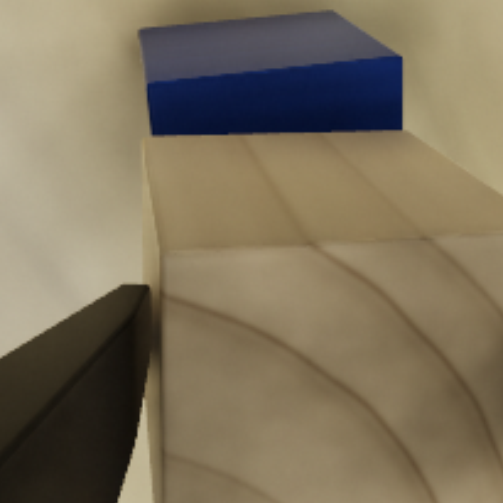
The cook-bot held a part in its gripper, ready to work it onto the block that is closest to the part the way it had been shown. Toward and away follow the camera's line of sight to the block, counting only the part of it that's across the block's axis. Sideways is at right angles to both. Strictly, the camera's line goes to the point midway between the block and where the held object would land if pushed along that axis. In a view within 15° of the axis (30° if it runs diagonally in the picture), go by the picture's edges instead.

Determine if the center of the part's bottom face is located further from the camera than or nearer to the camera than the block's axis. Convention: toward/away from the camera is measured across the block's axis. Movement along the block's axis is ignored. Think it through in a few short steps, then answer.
Leading end at (276, 258), block at (286, 190)
Gap along the axis ≈ 10.5 mm
Pushed straight on, it lands at (265, 233)
Its miss has a component of 30.9 px further from the camera
Scale that way ≈ 4.25 px/mm
Offset = 30.9 / 4.25 = 7.3 mm
So: Further
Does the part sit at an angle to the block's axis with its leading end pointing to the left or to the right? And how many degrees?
Left, 2°
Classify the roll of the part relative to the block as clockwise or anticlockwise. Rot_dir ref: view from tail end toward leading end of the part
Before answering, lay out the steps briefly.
Across its leading end, its midline runs from (142, 267) to (399, 250)
Matched to the block, that would run from (143, 280) to (399, 238)
So it's rolled about 6° clockwise
So: Clockwise
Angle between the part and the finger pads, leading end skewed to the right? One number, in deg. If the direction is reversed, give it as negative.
-11
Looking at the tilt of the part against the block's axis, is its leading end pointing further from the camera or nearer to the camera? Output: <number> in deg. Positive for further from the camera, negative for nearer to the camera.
4
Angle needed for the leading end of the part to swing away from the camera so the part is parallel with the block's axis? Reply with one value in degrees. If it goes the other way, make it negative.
-4
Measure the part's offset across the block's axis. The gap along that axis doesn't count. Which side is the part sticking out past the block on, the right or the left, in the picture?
left
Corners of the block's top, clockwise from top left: (144, 83), (406, 54), (404, 279), (172, 318)
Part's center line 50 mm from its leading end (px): (358, 420)
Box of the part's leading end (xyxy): [141, 128, 409, 387]
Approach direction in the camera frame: [-0.21, -0.32, 0.92]
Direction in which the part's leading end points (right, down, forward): [-0.23, -0.25, 0.94]
